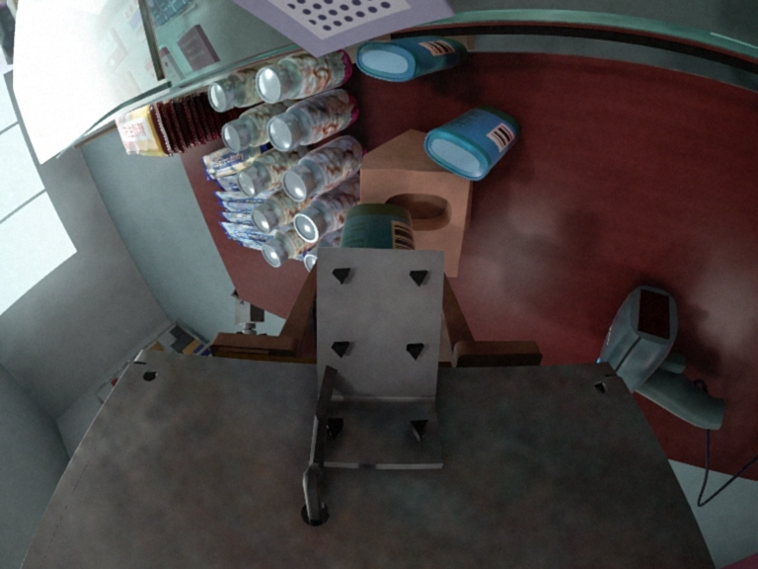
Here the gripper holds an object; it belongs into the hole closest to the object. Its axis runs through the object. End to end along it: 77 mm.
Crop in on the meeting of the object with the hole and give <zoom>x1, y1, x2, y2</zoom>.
<zoom>210, 60, 470, 320</zoom>
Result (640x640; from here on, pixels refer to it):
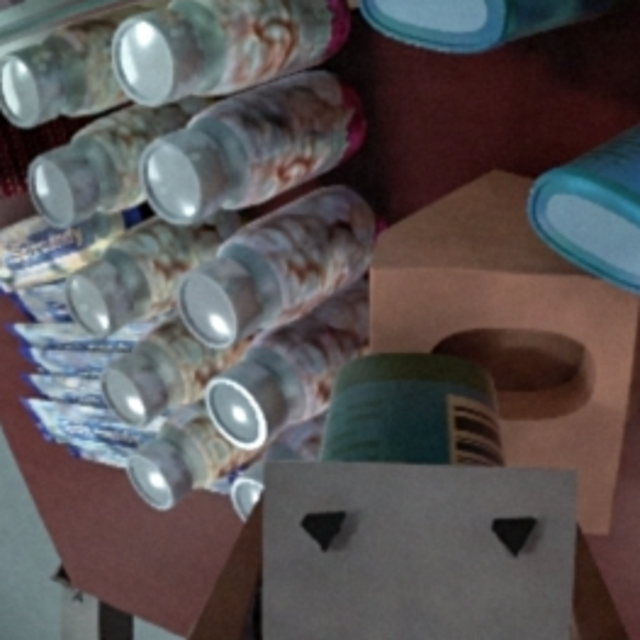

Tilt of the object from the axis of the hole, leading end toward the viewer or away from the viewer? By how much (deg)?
5.1° toward

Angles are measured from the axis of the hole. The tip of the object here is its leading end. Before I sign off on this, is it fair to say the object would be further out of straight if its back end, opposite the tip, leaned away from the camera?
Yes

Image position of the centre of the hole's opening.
(511, 375)

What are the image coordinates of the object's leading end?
(413, 391)

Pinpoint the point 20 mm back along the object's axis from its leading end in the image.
(412, 432)

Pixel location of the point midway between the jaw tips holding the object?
(412, 559)

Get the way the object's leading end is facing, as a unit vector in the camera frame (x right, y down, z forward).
[0.00, -0.60, 0.80]

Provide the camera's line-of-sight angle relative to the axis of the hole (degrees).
21.1

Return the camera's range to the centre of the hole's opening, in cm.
22.6 cm

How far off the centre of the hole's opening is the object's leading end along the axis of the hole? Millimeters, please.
8 mm

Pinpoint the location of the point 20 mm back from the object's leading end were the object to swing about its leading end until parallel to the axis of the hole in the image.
(411, 425)

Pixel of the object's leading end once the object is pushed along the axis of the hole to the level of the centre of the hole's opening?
(414, 380)
